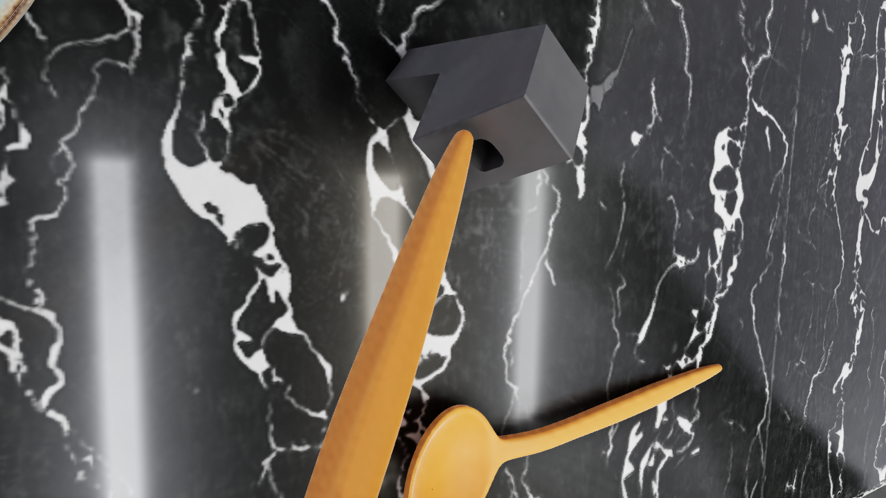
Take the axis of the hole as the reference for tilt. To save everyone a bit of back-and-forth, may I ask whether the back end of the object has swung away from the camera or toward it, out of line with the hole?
Toward

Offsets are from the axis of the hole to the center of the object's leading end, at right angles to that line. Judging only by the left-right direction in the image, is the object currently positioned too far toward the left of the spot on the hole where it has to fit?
Yes

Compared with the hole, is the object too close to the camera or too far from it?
Too close

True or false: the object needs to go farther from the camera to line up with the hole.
True
